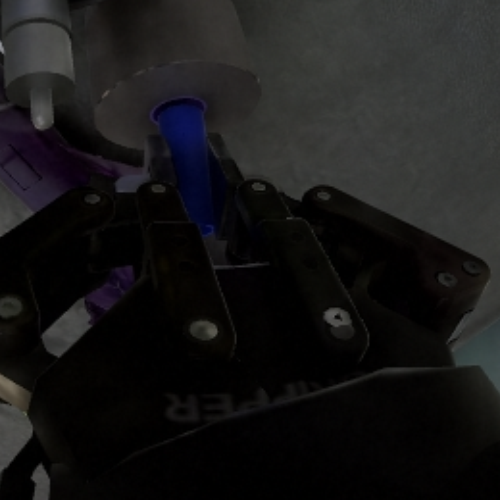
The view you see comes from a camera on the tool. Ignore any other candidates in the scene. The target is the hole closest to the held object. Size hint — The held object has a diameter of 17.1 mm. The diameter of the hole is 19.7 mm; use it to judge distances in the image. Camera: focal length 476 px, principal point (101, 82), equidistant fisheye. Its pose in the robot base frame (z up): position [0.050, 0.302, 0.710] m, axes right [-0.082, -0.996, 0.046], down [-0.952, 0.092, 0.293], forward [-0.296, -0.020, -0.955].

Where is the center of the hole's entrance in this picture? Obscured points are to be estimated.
(178, 112)
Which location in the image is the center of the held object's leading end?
(180, 117)
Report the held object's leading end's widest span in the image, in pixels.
46 px
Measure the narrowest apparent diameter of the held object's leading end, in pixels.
24 px
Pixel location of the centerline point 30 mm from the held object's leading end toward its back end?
(188, 190)
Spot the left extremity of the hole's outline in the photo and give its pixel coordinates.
(152, 117)
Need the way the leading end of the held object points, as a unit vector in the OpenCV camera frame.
[-0.01, -0.80, 0.60]
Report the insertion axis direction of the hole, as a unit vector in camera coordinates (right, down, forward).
[-0.09, -0.82, 0.56]
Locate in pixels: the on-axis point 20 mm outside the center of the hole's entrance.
(187, 160)
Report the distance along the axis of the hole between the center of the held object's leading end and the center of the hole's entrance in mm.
2.3 mm
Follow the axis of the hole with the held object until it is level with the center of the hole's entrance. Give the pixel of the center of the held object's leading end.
(179, 111)
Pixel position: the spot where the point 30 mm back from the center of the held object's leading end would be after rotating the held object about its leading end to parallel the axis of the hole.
(194, 191)
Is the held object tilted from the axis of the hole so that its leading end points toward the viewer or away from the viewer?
Away
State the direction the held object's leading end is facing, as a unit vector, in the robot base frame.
[0.59, -0.08, -0.81]
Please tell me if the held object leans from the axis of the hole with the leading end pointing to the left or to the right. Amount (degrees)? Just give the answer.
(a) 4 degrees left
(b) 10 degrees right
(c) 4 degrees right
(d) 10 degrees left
c
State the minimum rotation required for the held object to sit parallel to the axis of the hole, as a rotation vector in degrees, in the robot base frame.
[4, -3, 3]
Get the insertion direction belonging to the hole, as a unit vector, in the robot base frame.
[0.63, 0.00, -0.78]
